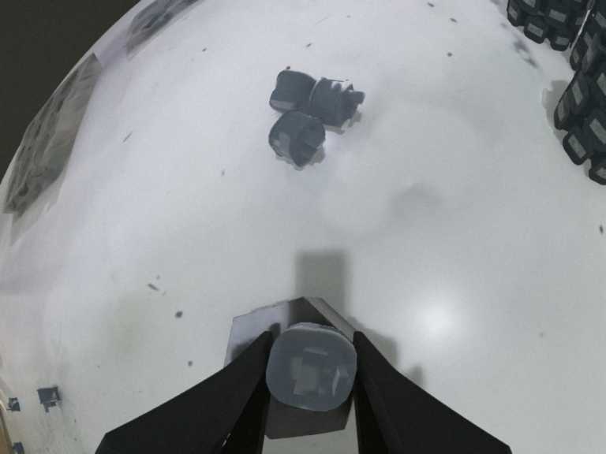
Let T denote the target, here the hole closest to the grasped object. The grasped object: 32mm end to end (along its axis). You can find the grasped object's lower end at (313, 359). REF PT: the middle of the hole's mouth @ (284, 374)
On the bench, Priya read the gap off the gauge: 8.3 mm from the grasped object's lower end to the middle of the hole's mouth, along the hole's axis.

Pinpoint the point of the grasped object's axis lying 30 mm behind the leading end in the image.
(309, 379)
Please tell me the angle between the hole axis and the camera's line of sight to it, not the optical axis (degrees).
26 deg
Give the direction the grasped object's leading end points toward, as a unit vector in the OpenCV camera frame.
[0.07, 0.25, 0.96]
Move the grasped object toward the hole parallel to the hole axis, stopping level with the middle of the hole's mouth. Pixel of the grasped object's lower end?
(318, 355)
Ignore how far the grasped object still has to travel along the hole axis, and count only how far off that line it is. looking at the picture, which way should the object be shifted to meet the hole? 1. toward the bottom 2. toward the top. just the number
1
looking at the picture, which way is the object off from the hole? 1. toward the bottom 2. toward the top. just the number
2
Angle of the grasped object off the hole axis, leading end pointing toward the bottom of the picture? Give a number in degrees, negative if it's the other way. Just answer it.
-1
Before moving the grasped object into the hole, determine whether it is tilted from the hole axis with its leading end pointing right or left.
left
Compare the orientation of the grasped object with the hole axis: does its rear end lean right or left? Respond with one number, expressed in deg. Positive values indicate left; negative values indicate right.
-13
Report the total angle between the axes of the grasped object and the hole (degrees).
13 deg
